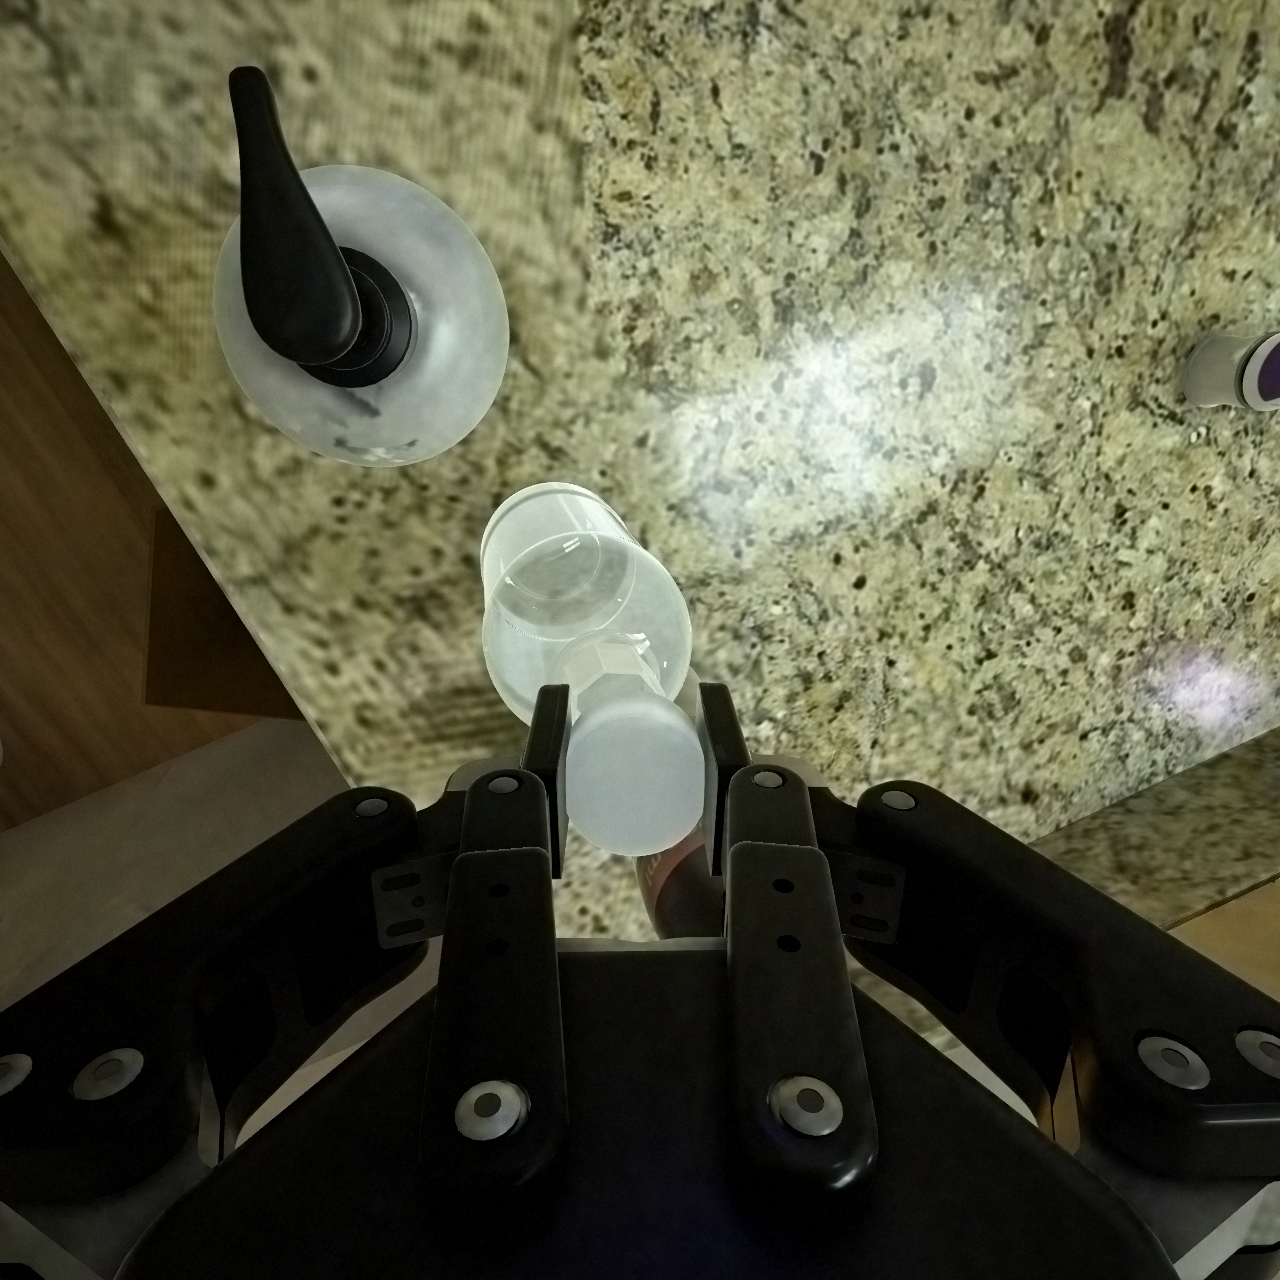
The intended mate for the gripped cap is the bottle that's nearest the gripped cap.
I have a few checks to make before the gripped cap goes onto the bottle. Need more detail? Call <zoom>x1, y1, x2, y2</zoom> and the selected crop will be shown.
<zoom>500, 620, 740, 860</zoom>
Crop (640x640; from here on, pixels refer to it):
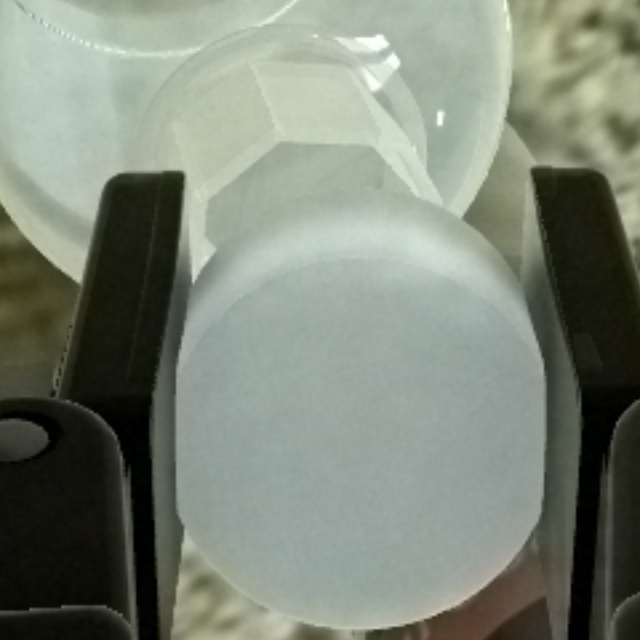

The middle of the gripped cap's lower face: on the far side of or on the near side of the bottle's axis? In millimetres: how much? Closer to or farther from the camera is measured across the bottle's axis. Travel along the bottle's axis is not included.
Far side, 2.3 mm

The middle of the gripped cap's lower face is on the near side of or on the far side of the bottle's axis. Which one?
Far side

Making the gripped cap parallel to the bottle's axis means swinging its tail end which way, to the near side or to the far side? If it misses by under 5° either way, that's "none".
Far side

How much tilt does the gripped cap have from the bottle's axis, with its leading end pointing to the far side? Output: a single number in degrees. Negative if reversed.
13.1
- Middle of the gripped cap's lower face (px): [356, 364]
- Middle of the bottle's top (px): [314, 247]
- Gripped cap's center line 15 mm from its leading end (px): [359, 432]
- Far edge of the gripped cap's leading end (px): [415, 526]
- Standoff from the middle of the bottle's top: 16.8 mm
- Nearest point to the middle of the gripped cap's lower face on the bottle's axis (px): [350, 338]
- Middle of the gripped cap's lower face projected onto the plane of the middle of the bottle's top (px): [319, 270]
